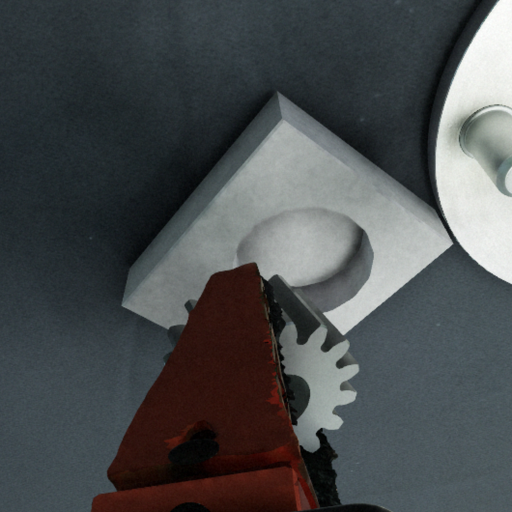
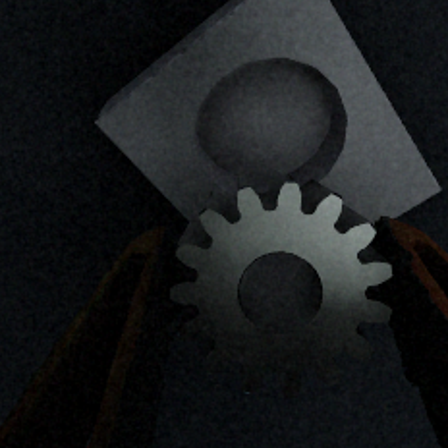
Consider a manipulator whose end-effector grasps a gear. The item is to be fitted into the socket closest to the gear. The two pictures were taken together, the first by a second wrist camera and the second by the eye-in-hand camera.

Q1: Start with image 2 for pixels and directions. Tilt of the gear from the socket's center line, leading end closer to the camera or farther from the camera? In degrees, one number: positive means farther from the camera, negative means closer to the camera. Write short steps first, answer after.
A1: If it were straight, the gear would be seen about 38° from end-on
It's seen about 16° from end-on
Its rear end leans 38 - 16 = 22° closer to the camera, so its leading end points farther from the camera
So: 22
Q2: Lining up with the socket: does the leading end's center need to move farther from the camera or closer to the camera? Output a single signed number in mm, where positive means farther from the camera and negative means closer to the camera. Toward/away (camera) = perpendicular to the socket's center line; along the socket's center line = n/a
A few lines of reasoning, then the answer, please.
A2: Image 2: leading end at (270, 256), socket at (270, 135)
Image 1: leading end at (240, 342), socket at (303, 265)
Let g be the gap along the axis, d the offset away from image 2's camera, and s the offset to the right in image 2
s ≈ -9.7 mm
In image 2 it looks 27.0 mm out along the axis: 0.39 g + 0.91 d + 0.09 s = 27.0
In image 1 it looks 17.4 mm out along the axis: 0.63 g + 0.3 d + 0.71 s = 17.4
Solving: g = 30.1 mm, d = 17.7 mm
So: -17.7
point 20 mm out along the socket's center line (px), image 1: (310, 310)
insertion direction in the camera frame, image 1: [-0.02, -0.58, 0.81]
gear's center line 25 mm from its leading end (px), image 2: (279, 292)
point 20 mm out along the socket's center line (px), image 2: (283, 165)
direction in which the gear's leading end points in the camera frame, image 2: [0.05, -0.11, 0.99]
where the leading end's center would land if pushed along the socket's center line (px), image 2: (255, 196)
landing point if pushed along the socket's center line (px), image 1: (239, 270)
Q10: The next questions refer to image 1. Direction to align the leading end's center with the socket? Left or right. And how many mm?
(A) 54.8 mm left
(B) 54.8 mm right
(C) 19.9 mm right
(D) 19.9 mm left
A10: C
